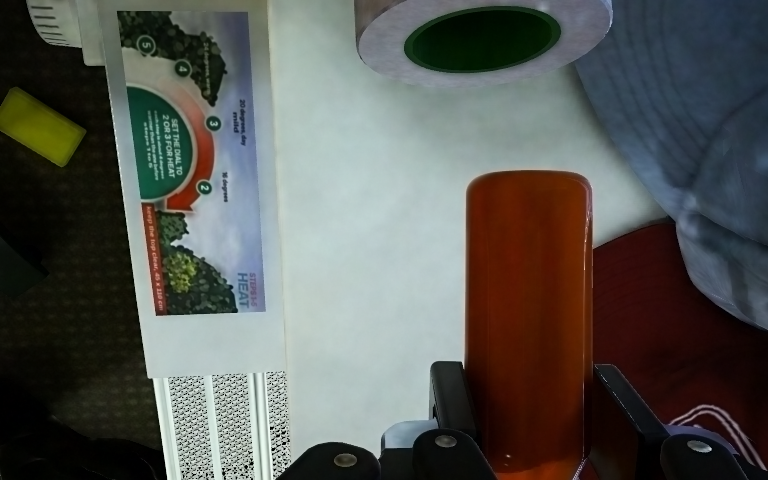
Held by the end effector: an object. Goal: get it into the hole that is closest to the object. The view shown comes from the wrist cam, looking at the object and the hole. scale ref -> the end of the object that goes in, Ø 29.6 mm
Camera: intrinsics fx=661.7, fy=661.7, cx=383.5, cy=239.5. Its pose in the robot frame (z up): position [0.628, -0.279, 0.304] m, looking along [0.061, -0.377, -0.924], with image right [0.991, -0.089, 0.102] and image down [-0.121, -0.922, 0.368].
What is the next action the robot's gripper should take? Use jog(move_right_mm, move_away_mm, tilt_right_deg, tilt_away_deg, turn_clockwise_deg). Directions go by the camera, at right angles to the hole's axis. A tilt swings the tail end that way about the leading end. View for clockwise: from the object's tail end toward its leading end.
jog(-8.8, 3.7, 5, -7, 0)
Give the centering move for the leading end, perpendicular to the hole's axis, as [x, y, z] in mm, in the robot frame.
[-7.6, -2.3, -5.3]
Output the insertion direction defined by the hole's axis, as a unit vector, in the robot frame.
[0.08, 0.87, -0.49]
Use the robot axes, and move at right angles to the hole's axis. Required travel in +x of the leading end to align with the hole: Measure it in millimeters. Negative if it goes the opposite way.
-7.6
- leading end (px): [528, 174]
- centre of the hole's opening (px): [481, 43]
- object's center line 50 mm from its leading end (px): [527, 384]
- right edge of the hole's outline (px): [552, 34]
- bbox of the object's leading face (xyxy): [471, 168, 587, 179]
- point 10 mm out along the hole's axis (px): [483, 81]
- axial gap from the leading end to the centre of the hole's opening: 35.7 mm
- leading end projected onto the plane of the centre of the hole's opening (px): [516, 32]
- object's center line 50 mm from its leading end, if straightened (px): [545, 389]
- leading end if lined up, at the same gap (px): [491, 181]
